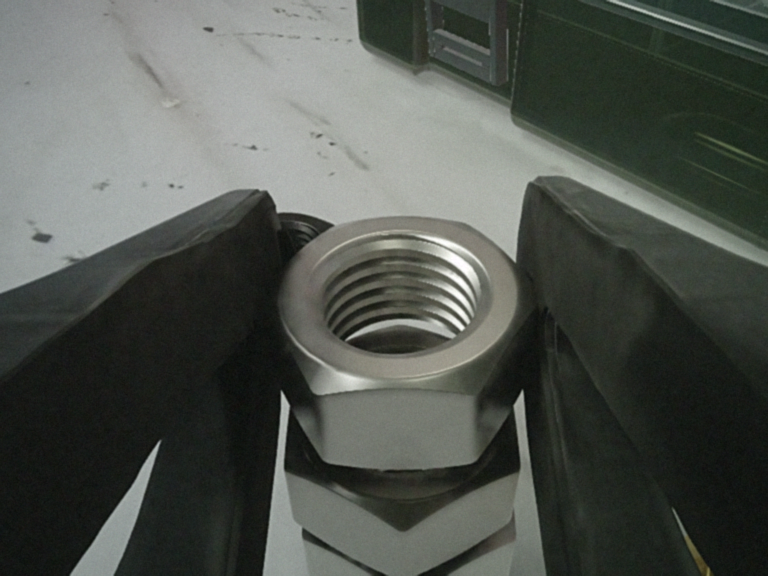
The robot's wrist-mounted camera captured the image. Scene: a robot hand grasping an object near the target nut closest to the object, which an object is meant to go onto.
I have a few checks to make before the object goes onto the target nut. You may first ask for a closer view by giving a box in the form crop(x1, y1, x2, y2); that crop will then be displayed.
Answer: crop(160, 146, 590, 576)
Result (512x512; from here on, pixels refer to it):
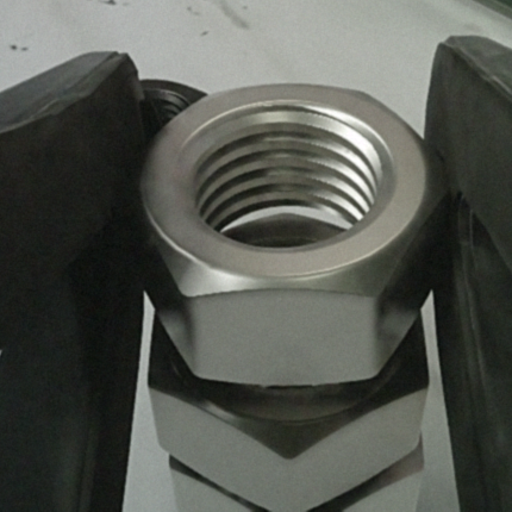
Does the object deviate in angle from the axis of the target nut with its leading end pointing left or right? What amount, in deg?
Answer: right, 1°
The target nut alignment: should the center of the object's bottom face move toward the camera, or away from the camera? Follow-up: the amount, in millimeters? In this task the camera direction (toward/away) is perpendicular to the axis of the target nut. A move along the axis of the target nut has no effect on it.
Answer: toward, 1.6 mm
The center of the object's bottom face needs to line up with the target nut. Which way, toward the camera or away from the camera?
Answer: toward
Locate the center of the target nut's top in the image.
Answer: (285, 307)
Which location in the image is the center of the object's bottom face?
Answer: (287, 273)
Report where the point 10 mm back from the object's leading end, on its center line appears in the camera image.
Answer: (284, 188)
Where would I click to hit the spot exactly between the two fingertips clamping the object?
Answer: (284, 128)
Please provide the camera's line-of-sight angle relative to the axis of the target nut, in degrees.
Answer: 39°
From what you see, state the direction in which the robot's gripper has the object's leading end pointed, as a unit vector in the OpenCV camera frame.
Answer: [0.04, 0.74, 0.67]
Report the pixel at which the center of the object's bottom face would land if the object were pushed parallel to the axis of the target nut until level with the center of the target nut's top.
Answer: (288, 293)
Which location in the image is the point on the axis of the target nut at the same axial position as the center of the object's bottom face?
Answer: (285, 287)
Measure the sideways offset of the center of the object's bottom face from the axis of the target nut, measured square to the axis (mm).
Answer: 1.6 mm
